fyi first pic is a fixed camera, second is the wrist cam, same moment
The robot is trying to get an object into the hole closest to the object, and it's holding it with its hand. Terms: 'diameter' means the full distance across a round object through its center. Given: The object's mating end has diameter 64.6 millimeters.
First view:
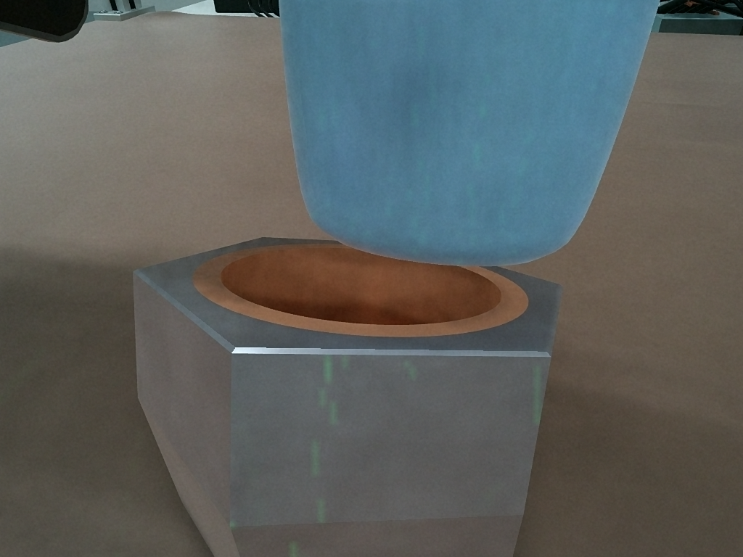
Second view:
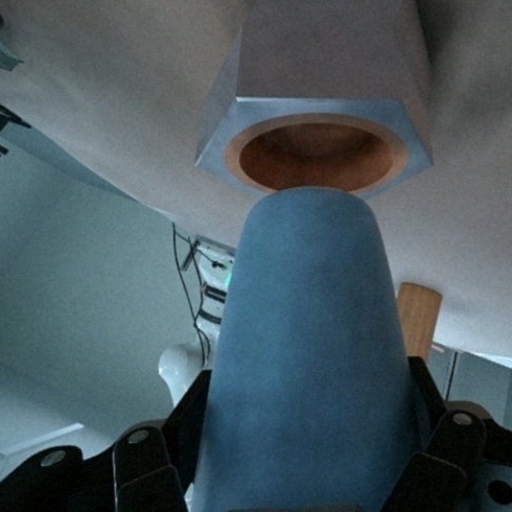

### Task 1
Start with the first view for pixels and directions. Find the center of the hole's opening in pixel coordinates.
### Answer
(362, 277)
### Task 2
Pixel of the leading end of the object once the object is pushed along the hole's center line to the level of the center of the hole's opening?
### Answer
(429, 292)
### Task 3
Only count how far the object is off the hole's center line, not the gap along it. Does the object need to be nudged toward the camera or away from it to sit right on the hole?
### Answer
Away from it
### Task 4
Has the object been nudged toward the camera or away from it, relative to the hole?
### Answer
Toward it
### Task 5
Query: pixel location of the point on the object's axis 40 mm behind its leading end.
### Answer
(455, 46)
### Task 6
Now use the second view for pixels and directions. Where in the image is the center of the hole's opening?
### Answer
(317, 166)
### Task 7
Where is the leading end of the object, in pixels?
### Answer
(311, 205)
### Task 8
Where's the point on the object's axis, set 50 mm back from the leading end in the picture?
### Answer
(312, 319)
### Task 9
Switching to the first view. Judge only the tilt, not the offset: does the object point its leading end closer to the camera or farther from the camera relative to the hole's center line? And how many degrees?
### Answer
0 degrees
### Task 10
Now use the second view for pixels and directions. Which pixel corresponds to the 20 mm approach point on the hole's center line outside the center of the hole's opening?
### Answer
(318, 209)
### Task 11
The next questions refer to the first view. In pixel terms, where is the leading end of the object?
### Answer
(434, 242)
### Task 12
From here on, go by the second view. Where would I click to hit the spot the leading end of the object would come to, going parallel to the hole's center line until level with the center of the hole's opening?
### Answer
(311, 183)
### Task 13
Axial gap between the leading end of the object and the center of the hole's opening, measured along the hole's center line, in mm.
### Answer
12 mm
